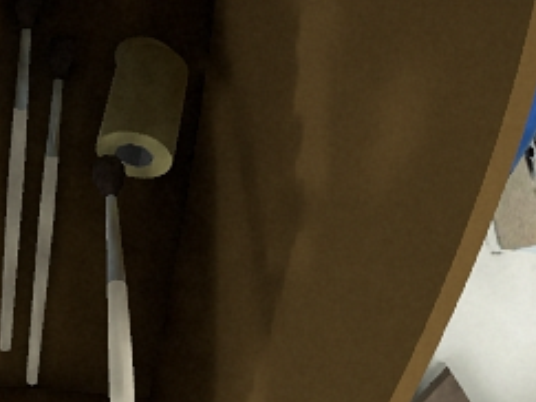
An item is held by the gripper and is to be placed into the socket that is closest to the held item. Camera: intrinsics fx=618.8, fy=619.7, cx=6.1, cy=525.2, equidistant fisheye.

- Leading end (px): (107, 160)
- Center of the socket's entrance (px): (134, 155)
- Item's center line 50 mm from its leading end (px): (115, 265)
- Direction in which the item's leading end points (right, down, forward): [0.03, -0.98, 0.19]
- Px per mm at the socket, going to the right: 2.7
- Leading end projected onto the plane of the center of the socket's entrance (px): (109, 152)

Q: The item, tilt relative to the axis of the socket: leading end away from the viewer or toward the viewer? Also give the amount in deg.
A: Away, 10°

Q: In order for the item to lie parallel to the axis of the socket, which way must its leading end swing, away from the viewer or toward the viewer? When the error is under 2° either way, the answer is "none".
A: Toward

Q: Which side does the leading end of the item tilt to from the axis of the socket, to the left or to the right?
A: Left

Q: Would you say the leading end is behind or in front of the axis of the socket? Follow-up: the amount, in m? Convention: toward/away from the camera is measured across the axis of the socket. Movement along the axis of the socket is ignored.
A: Behind, 0.0018 m

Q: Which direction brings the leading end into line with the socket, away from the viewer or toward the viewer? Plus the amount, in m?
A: Toward, 0.0018 m
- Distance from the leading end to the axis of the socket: 0.0093 m
